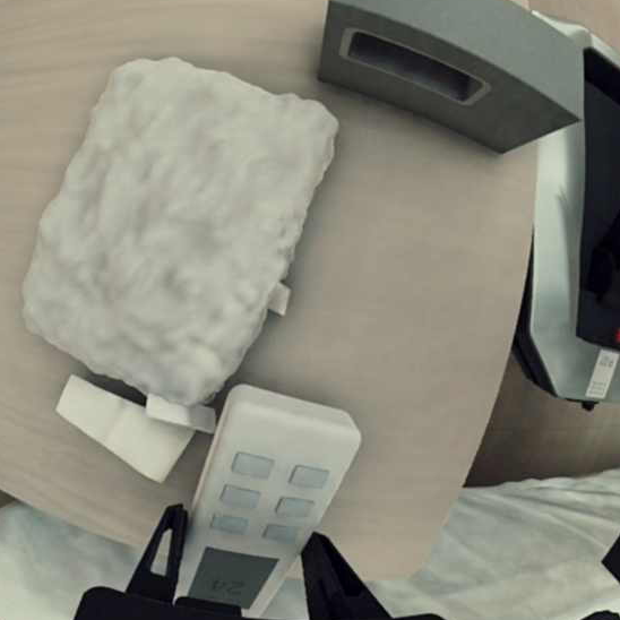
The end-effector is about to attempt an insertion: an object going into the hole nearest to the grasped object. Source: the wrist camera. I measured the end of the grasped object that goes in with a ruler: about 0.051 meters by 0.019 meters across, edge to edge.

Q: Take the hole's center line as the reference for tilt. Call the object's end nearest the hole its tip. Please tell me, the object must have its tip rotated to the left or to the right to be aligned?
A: To the left.
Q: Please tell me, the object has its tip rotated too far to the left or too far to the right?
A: Too far to the right.
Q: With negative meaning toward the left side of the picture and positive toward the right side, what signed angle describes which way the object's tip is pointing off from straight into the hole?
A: +2°
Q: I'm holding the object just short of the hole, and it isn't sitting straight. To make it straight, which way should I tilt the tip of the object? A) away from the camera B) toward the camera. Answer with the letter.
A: B
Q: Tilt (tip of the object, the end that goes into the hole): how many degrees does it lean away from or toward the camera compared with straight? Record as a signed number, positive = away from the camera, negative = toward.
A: 2°
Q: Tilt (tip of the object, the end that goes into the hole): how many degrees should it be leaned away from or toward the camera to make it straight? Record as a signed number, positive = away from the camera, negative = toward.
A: -2°
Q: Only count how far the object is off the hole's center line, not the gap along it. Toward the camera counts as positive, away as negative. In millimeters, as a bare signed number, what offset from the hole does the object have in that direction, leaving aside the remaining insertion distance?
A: 1.4
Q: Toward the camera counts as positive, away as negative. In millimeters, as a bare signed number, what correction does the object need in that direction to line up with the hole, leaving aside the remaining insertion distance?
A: -1.4
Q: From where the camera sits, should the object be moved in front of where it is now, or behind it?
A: behind
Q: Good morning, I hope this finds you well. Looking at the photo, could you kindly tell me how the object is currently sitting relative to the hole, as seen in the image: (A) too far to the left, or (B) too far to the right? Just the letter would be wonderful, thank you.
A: A
